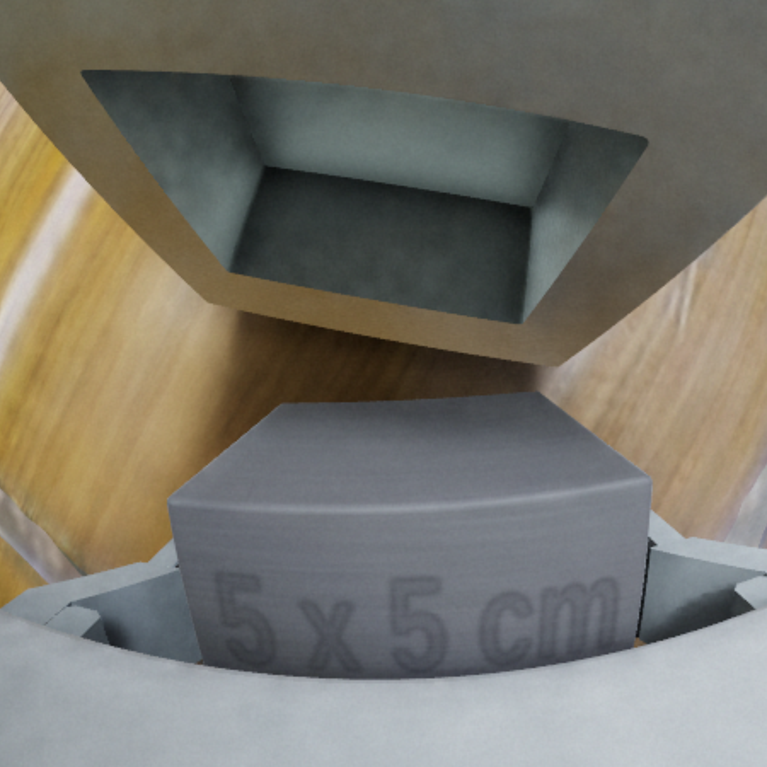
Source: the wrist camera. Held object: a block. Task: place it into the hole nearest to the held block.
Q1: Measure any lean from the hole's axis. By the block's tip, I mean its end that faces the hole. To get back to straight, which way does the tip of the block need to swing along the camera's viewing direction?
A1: Away from the camera
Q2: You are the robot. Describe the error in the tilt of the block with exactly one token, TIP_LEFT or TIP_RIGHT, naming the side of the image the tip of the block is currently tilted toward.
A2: TIP_LEFT
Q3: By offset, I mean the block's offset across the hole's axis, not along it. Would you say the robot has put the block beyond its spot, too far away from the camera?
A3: Yes
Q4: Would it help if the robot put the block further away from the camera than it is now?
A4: No
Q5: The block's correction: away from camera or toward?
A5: Toward the camera.
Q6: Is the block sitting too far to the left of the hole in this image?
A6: No
